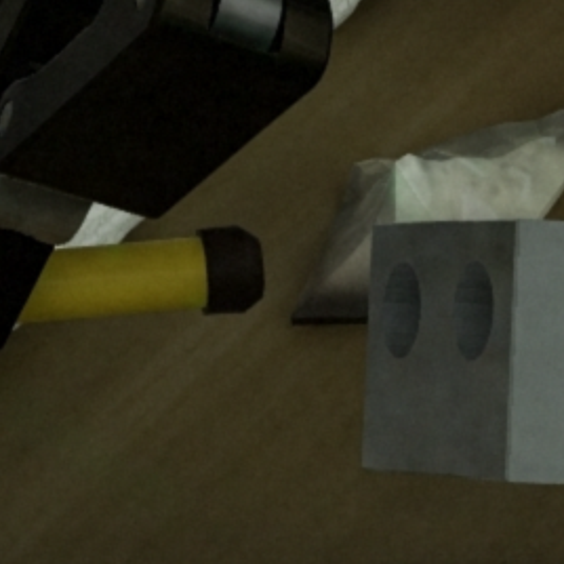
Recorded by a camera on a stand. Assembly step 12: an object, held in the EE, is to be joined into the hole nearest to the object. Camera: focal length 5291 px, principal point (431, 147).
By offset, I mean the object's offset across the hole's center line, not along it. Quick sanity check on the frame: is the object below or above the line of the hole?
Above
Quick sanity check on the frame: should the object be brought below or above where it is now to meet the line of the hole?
Below
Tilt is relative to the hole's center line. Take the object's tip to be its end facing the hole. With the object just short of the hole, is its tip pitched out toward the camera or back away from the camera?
Out toward the camera
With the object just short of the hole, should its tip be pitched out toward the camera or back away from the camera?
Back away from the camera
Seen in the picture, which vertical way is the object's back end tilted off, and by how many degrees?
Down, 8°
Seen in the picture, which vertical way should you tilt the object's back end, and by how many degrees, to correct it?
Up, 8°
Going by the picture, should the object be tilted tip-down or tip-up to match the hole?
tip-down
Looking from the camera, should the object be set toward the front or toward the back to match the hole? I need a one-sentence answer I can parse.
It should be set toward the front.
